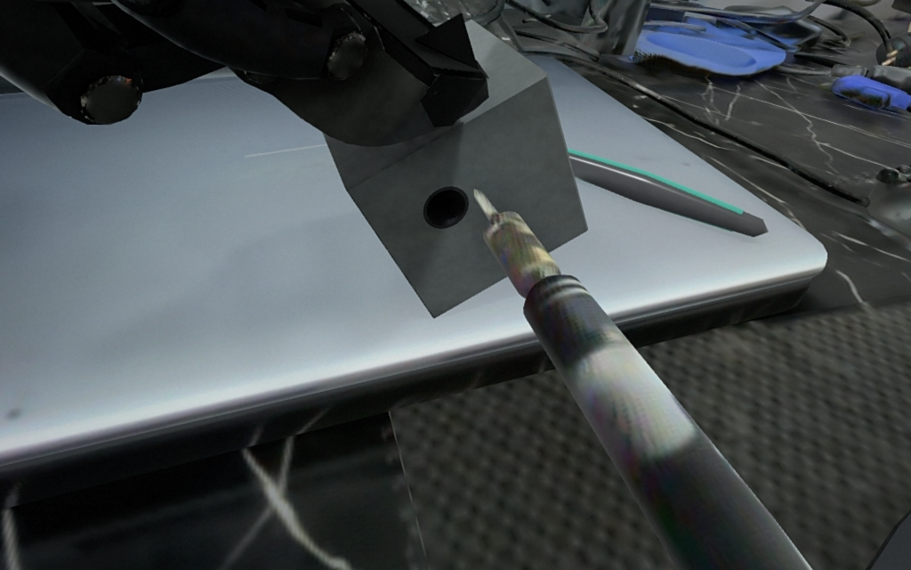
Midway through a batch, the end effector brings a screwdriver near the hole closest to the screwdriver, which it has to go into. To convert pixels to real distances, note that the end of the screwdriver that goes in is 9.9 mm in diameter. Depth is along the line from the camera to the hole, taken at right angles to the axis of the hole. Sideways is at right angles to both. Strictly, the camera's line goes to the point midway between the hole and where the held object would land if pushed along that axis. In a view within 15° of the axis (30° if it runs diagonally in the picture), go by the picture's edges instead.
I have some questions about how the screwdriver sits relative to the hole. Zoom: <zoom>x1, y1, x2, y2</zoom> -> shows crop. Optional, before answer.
<zoom>330, 80, 540, 290</zoom>
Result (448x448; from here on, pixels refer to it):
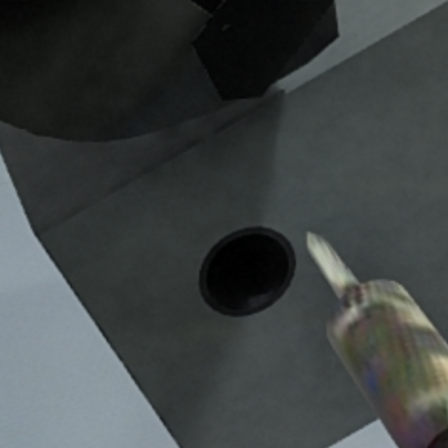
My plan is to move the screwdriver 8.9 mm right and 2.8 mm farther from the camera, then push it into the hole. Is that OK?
Not yet. That move goes the wrong way. Shift the screwdriver 8.9 mm left and 2.8 mm farther from the camera. Then guide it straight in.
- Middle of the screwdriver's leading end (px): (307, 231)
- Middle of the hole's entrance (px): (247, 272)
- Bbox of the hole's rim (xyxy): [206, 233, 288, 310]
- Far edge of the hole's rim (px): (268, 300)
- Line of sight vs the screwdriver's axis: 38 degrees
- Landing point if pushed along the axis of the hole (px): (295, 215)
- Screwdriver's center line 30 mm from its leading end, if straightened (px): (416, 373)
